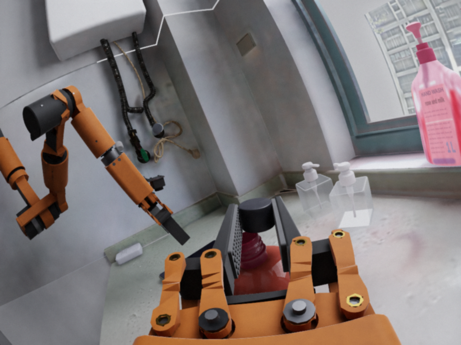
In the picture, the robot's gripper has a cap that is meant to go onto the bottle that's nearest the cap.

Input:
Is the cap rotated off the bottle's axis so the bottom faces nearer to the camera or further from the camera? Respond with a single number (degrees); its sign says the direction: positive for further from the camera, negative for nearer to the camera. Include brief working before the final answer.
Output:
If it were straight, the cap would be seen about 66° from end-on
It's seen about 65° from end-on
Its tail end leans 66 - 65 = 1° nearer to the camera, so its bottom points further from the camera
Final answer: +1
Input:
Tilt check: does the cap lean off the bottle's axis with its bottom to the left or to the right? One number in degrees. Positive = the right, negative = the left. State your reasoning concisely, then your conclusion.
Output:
Bottom at (258, 225)
10 mm back along its center line: (256, 213)
If it were straight, that would be at (254, 214)
The difference has a component of 2.6 px to the right
At about 1.32 px/mm, that's 2.6 / 1.32 = 2.0 mm
Its tail end leans asin(2.0 / 10) = 12° that way, so its bottom points to the left
Final answer: -12
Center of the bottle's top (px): (244, 238)
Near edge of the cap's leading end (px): (262, 232)
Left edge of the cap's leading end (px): (242, 229)
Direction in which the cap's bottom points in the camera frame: [0.19, 0.97, 0.18]
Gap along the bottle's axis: 3.1 mm
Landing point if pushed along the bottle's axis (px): (259, 228)
